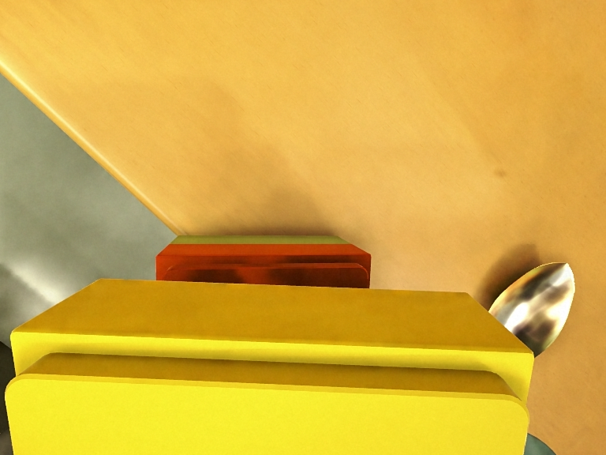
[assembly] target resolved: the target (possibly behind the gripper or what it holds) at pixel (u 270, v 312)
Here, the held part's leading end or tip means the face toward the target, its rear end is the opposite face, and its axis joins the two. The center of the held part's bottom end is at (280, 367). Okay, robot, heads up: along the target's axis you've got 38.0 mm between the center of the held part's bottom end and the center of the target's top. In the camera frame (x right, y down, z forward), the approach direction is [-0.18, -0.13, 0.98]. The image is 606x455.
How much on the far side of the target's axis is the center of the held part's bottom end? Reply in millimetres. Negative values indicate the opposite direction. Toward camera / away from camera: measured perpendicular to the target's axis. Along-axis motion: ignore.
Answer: -4.2
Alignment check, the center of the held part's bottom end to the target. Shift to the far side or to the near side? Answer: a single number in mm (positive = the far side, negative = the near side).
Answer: 4.2
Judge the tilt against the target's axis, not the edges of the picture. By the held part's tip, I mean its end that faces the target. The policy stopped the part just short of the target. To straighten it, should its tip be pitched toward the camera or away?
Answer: Its tip should be pitched away from the camera.
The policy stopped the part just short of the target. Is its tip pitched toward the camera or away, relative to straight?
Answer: Its tip is pitched toward the camera.
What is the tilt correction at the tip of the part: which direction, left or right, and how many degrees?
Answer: Left, 13°
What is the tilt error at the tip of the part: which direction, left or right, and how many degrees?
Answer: Right, 13°
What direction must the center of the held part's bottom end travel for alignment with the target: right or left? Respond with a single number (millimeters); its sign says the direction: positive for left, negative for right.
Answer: -0.7
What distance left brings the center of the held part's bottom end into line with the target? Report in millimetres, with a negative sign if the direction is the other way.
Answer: -0.7
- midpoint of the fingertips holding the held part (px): (288, 285)
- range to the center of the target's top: 10.6 cm
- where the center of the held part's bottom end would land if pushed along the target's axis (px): (264, 299)
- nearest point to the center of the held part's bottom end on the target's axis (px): (288, 387)
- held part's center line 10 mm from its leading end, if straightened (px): (287, 400)
